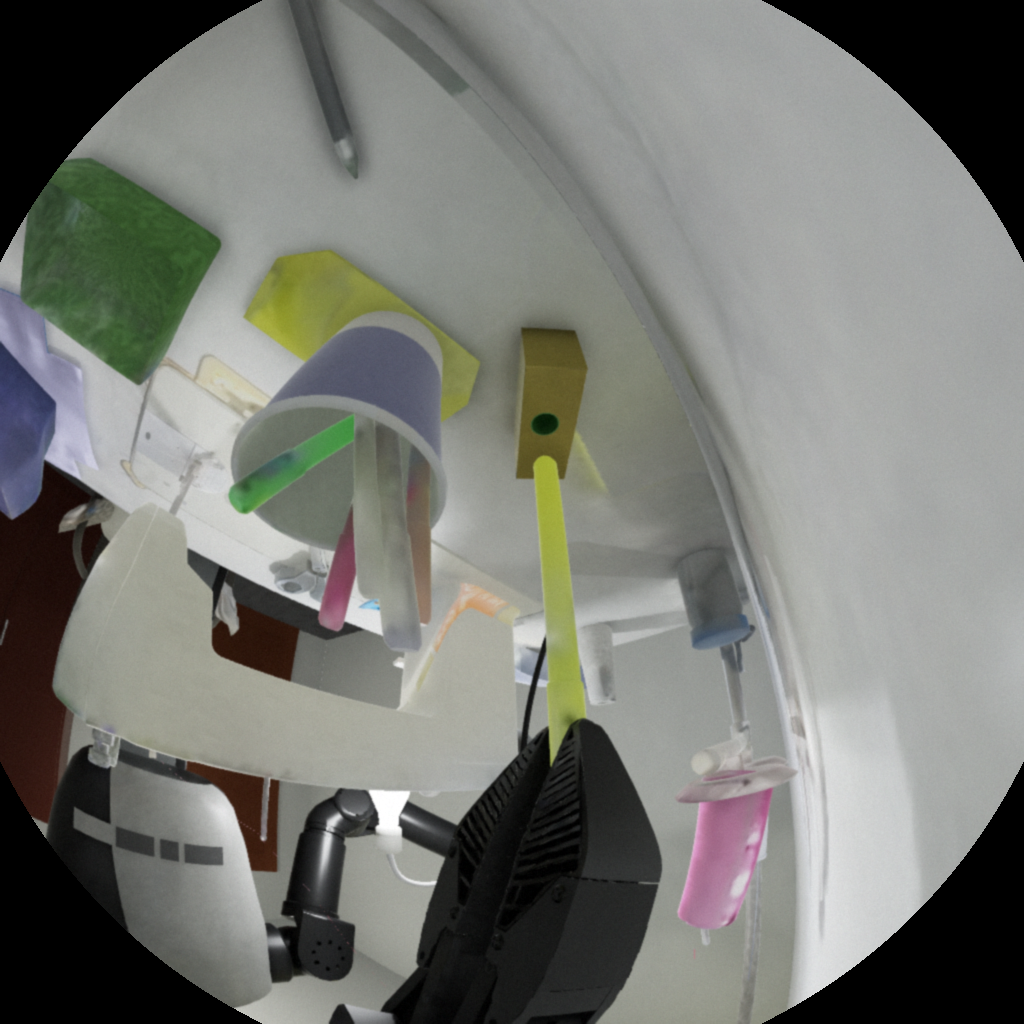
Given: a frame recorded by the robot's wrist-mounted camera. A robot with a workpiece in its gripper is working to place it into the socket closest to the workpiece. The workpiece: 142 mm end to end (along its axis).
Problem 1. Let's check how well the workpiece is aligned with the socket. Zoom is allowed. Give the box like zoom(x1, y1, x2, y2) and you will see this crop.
zoom(450, 370, 610, 530)
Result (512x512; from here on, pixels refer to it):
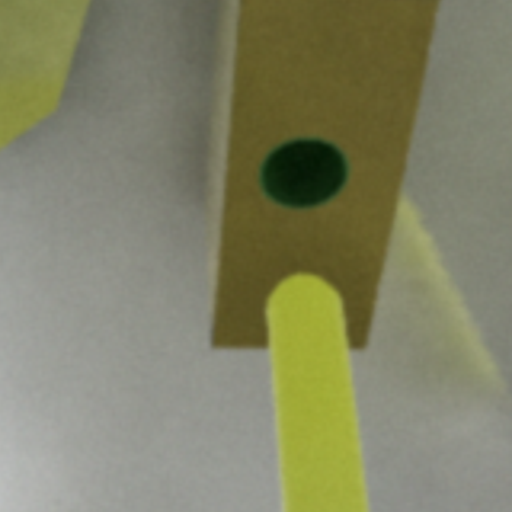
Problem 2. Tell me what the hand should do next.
Move the workpiece 2.5 mm to the right and 4.2 mm toward the viewer. Then guide it straight in.
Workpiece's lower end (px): (301, 291)
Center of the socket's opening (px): (304, 173)
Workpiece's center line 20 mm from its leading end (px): (312, 396)
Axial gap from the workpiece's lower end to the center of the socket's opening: 21.2 mm
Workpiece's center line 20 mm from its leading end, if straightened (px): (313, 397)
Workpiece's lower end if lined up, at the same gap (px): (316, 269)
